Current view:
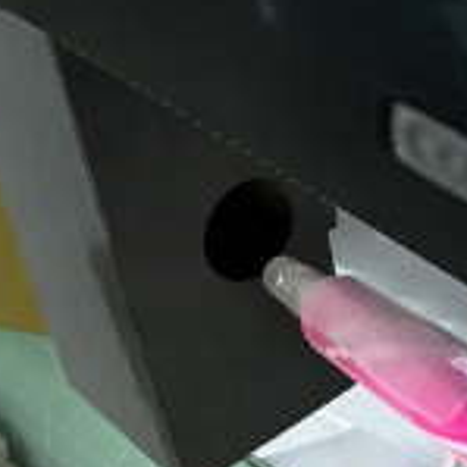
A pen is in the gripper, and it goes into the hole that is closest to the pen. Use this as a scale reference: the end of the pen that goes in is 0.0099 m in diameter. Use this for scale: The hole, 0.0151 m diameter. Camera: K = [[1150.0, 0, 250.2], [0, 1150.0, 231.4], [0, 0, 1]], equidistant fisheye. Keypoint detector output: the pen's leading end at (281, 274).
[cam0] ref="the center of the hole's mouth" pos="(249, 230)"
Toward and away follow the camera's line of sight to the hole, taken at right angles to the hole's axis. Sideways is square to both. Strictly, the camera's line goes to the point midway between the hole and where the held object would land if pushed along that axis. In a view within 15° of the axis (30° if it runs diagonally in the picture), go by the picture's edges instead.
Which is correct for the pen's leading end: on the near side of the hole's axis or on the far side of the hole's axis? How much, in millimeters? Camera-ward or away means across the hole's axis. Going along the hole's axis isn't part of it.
Near side, 2.8 mm
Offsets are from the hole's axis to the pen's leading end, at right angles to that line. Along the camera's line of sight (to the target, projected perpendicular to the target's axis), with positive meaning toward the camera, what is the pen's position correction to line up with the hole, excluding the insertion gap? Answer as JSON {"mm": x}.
{"mm": -2.8}
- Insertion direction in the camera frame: [-0.58, -0.33, 0.75]
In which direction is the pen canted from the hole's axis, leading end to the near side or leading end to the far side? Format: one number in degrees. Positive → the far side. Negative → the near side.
11.7
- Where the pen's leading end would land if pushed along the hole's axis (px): (225, 242)
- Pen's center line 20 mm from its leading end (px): (358, 327)
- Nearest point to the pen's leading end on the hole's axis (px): (306, 262)
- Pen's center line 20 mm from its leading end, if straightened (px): (384, 335)
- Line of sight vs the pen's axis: 32.5°
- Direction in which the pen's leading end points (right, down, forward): [-0.42, -0.27, 0.87]
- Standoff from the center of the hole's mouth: 12.7 mm
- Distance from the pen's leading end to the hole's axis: 4.1 mm
